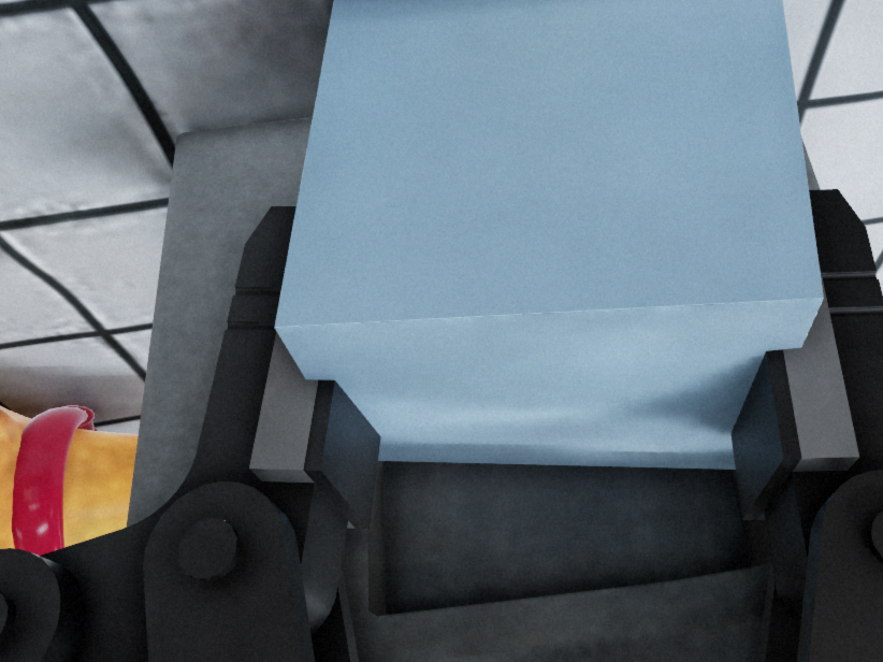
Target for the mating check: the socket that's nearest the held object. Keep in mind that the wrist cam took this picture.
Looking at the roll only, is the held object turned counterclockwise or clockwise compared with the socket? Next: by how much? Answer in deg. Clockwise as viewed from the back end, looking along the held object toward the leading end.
8.1° clockwise

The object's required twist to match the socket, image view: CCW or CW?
CCW

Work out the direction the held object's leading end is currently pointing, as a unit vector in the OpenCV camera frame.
[0.03, 0.47, 0.88]

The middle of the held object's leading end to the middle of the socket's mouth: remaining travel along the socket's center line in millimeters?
4.6 mm

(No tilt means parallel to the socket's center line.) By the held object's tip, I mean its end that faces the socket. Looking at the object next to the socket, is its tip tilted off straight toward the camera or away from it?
Its tip is tilted off away from the camera.

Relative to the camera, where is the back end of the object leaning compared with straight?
Toward the camera

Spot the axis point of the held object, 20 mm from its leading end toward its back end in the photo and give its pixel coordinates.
(552, 218)

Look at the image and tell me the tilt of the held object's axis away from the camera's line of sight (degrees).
25.8

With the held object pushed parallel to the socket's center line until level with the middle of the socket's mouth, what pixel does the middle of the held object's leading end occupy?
(551, 303)

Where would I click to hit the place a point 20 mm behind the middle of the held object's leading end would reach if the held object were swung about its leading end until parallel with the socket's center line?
(554, 209)

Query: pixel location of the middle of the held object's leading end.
(552, 288)

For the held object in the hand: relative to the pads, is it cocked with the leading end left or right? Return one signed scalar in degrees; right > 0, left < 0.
-1.2

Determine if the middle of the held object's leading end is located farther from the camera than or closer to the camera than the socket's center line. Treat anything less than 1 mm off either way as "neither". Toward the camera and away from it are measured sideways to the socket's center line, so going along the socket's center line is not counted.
farther

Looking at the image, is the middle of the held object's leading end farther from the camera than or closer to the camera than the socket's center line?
farther

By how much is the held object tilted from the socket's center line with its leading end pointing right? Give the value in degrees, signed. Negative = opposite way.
0.4

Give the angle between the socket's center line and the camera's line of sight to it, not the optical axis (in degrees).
22.6

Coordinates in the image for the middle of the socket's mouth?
(551, 395)
